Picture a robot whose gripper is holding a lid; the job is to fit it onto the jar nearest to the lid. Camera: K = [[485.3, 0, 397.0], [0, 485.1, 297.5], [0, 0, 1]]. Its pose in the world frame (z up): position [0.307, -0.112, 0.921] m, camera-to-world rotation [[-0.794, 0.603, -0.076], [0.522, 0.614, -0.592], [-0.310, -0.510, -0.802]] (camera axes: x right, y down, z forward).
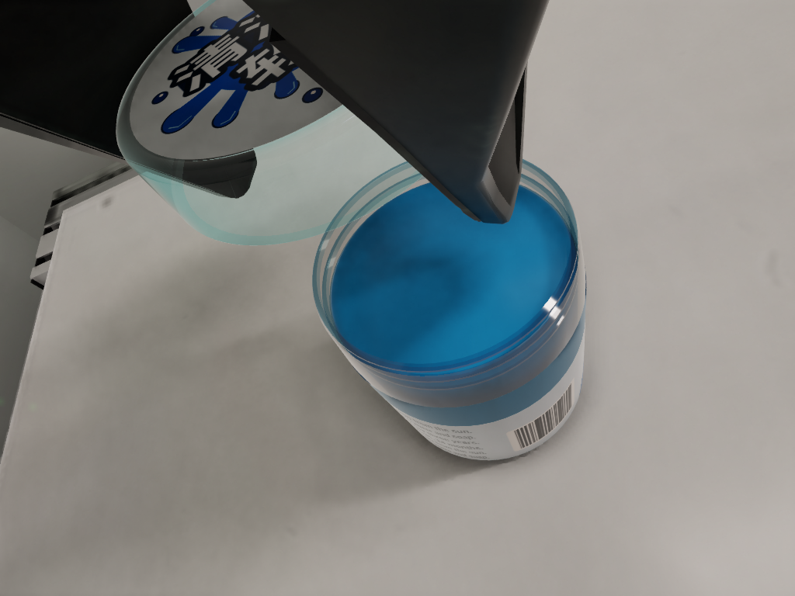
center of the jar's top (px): (434, 244)
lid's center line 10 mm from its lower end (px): (292, 65)
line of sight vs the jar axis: 40°
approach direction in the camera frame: [0.31, 0.51, 0.80]
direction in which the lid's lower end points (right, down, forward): [0.32, 0.51, 0.80]
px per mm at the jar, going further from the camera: 3.3
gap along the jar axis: 34.1 mm
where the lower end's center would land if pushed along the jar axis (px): (377, 222)
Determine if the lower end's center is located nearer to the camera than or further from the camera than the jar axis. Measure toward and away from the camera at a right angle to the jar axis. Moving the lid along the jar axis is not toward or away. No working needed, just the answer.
further
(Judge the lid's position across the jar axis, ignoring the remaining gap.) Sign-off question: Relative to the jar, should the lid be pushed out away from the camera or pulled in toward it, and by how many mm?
In toward the camera, 14.7 mm
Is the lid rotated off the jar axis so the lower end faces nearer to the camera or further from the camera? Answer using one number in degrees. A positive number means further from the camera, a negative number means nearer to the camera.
-1
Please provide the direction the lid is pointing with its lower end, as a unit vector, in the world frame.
[0.00, 0.01, -1.00]
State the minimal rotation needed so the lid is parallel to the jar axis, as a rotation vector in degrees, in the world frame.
[-1, 0, 0]
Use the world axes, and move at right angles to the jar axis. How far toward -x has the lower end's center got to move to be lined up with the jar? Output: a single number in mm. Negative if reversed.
+6.0
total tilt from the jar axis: 1°
